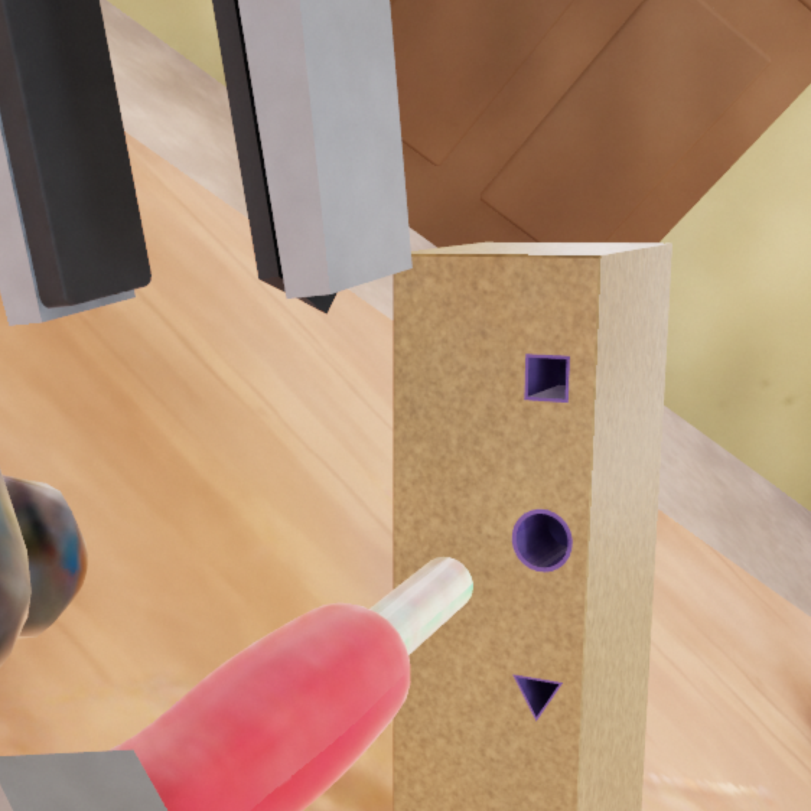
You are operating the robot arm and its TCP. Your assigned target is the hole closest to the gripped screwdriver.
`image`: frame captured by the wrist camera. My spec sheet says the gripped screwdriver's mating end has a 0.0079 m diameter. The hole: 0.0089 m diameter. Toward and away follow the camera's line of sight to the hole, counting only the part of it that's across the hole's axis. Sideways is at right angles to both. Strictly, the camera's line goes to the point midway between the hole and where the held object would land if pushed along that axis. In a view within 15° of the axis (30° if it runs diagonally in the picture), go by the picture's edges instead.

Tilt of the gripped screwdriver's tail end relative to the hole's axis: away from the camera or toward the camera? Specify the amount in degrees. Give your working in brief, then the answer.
Leading end at [447, 582]
50 mm back along its center line: [286, 714]
If it were straight, that would be at [261, 695]
The difference has a component of 10.7 px toward the camera
At about 7.21 px/mm, that's 10.7 / 7.21 = 1.5 mm
Its tail end leans asin(1.5 / 50) = 2° that way, so its leading end points away from the camera
=> 2° toward

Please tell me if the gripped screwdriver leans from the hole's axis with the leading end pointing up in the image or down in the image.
up
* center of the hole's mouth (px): [541, 540]
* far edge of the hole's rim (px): [520, 554]
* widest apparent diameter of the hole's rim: 55 px
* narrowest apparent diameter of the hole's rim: 50 px
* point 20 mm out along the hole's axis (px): [494, 570]
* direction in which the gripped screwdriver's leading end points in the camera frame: [0.44, -0.29, 0.85]
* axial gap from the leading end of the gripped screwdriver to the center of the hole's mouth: 34.7 mm
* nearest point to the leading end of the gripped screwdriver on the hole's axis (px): [453, 596]
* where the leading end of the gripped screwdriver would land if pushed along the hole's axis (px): [536, 529]
